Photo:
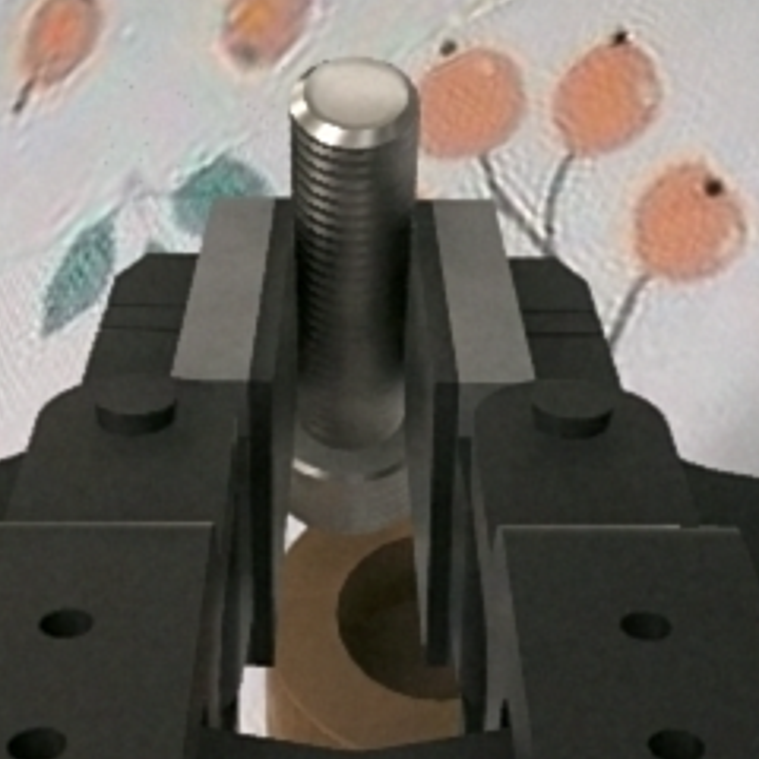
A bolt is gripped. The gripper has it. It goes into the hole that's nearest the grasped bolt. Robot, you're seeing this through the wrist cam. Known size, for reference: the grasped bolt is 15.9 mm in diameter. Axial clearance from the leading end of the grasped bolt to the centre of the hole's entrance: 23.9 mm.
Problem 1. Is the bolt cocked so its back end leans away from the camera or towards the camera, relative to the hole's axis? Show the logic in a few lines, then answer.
Leading end at [348, 468]
30 mm back along its center line: [352, 262]
If it were straight, that would be at [355, 239]
The difference has a component of 22.7 px towards the camera
At about 8.53 px/mm, that's 22.7 / 8.53 = 2.7 mm
Its back end leans asin(2.7 / 30) = 5° that way, so its leading end points away from the camera
So: Towards

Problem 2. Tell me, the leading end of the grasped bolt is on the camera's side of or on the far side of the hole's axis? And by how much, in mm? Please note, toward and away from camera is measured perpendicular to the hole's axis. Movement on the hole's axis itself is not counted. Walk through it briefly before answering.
Leading end at [348, 468], hole at [436, 614]
Gap along the axis ≈ 23.9 mm
Pushed straight in, it lands at [344, 614]
Its miss has a component of 5.9 px towards the camera
Scale that way ≈ 8.04 px/mm
Offset = 5.9 / 8.04 = 0.7 mm
So: 0.7 mm to the camera's side

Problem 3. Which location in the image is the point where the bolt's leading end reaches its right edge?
[433, 473]

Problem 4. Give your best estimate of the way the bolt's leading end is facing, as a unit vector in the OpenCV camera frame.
[-0.04, 0.62, 0.79]

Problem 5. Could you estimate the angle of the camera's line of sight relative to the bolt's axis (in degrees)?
34

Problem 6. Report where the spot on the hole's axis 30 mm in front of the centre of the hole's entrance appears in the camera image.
[453, 426]
